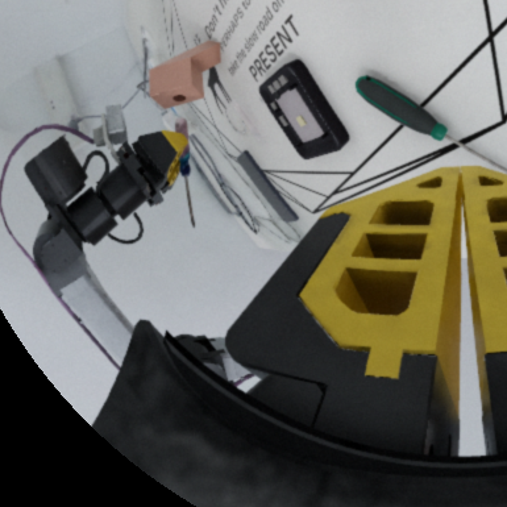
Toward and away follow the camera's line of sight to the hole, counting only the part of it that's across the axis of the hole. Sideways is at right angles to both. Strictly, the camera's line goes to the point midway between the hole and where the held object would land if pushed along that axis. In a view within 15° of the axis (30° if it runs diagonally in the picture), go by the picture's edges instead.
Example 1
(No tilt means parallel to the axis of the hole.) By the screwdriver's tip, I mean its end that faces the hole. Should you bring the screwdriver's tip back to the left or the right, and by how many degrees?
The left, 3°

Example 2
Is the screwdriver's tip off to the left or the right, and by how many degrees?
The right, 3°

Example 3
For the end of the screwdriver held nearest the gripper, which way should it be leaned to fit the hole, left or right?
right
